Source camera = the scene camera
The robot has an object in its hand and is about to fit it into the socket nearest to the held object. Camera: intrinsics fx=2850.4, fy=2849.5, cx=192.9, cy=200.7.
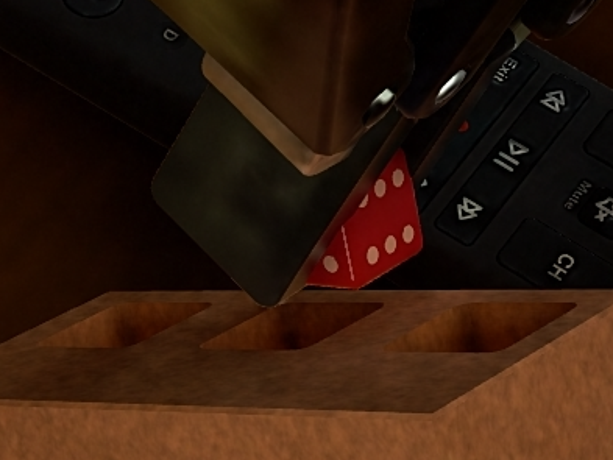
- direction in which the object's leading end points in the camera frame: [0.19, 0.94, 0.29]
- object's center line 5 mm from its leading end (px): [341, 229]

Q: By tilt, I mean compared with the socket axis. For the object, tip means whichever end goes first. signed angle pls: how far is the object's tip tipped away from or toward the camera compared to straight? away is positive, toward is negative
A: +5°

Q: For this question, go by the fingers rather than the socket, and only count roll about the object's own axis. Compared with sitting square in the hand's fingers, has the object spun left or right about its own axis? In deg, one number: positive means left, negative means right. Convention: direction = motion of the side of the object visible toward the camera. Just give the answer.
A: 2
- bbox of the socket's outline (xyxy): [192, 302, 391, 350]
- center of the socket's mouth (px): [292, 325]
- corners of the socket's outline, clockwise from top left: [192, 348], [281, 302], [391, 302], [303, 350]

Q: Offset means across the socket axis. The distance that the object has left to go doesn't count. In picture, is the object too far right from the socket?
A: Yes

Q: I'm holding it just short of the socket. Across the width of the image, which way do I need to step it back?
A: To the left.
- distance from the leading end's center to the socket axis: 8 mm
